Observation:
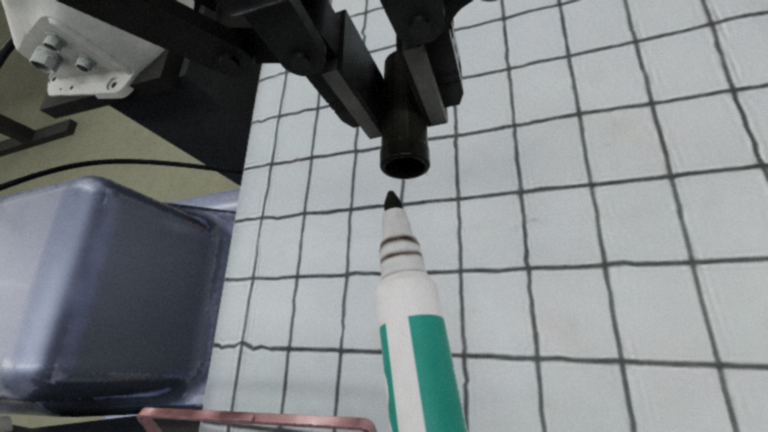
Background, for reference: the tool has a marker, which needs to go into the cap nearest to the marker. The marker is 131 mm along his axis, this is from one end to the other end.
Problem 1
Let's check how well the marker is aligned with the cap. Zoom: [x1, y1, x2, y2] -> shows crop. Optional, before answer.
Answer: [330, 90, 530, 290]
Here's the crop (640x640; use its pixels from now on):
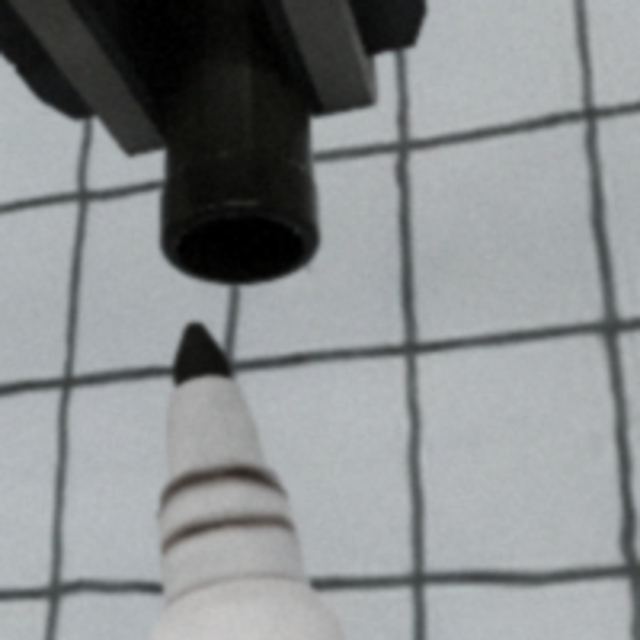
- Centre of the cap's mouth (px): [240, 250]
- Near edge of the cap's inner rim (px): [241, 216]
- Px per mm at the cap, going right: 10.0
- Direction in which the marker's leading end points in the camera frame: [-0.12, -0.84, 0.53]

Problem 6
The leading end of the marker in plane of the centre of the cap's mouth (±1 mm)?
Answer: No
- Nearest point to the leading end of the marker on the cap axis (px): [241, 338]
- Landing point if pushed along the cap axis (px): [193, 235]

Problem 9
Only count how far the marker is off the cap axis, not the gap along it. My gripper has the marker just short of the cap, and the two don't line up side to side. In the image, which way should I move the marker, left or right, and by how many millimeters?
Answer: Right, 5 mm

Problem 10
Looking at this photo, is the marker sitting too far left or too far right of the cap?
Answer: It's sitting too far left.

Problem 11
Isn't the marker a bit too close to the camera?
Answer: Yes

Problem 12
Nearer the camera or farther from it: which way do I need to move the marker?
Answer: Farther from it.

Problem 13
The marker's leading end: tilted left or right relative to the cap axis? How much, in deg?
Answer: Left, 7.5 degrees

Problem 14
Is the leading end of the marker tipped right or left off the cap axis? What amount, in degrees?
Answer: Left, 7.5 degrees

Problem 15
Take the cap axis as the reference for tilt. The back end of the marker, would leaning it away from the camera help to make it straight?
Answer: Yes

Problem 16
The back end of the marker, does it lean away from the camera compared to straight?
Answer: No
